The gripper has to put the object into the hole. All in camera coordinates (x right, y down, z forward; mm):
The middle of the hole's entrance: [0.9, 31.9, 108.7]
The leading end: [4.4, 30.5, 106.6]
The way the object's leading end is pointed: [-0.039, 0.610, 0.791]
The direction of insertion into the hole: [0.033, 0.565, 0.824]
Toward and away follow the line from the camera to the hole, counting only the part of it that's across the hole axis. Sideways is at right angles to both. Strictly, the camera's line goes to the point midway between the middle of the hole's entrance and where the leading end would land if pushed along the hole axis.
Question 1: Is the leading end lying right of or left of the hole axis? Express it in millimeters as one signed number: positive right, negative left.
+3.7

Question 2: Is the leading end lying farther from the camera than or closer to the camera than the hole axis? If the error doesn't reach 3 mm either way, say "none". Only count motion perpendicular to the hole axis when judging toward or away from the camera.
none

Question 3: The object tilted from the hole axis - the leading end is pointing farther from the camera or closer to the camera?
Closer

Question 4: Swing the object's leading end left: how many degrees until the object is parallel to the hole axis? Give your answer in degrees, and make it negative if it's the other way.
-4
